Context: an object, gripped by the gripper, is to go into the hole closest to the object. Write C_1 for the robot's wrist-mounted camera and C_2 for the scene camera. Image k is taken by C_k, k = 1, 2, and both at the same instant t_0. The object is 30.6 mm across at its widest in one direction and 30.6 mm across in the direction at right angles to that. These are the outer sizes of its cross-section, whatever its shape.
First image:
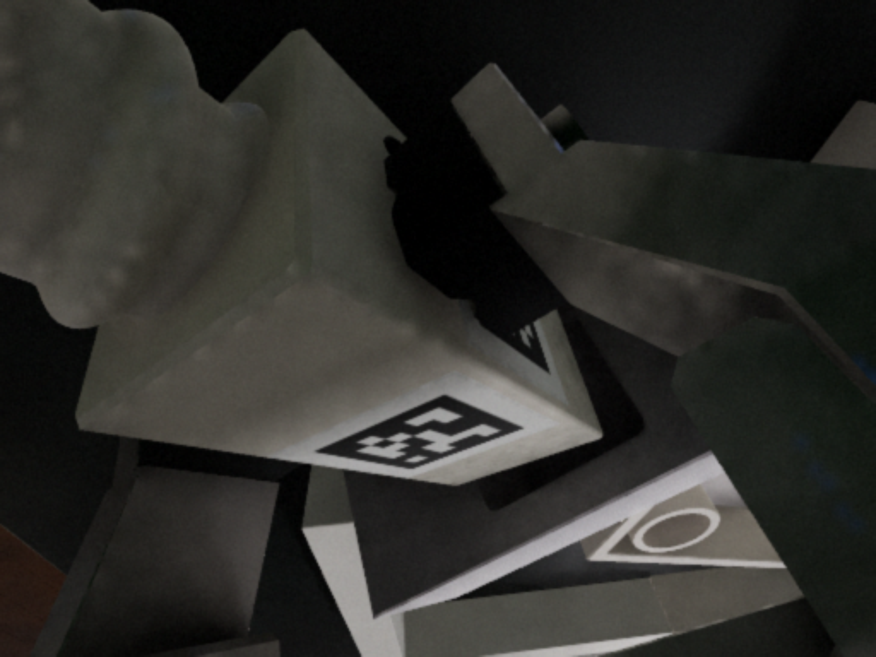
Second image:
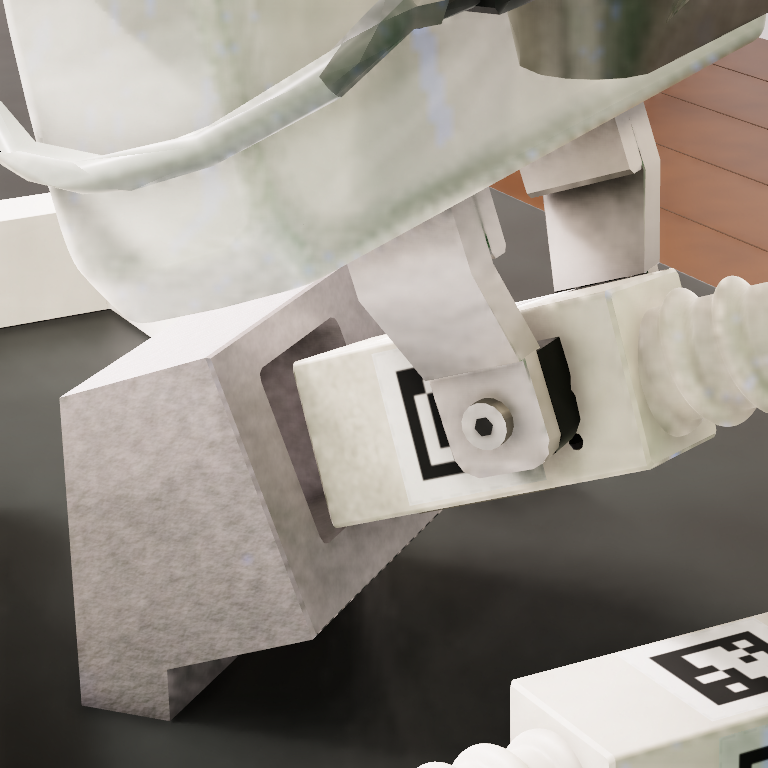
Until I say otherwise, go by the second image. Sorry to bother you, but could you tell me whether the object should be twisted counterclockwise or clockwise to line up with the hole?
Counterclockwise
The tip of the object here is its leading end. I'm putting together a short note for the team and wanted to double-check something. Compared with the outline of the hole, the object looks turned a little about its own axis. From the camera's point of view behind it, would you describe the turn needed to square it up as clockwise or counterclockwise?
Counterclockwise
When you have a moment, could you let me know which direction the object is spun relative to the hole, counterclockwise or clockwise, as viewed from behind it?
Clockwise
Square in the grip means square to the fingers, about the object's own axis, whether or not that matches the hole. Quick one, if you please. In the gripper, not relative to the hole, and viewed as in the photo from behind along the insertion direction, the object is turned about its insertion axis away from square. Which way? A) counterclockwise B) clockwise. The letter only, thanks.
B
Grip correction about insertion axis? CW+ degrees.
-8°
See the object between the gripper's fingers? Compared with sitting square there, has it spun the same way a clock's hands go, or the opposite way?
It has spun the same way as a clock's hands, by 8°.
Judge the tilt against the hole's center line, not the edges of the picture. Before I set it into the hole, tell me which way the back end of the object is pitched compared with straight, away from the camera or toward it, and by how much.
Toward the camera by 3°
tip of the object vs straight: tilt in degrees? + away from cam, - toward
+3°
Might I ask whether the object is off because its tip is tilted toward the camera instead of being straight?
No
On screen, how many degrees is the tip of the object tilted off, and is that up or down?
2°, up
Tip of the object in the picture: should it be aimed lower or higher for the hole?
lower
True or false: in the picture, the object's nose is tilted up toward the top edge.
True
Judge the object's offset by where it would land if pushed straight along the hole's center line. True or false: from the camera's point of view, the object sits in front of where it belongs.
False
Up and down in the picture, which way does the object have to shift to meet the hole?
Up
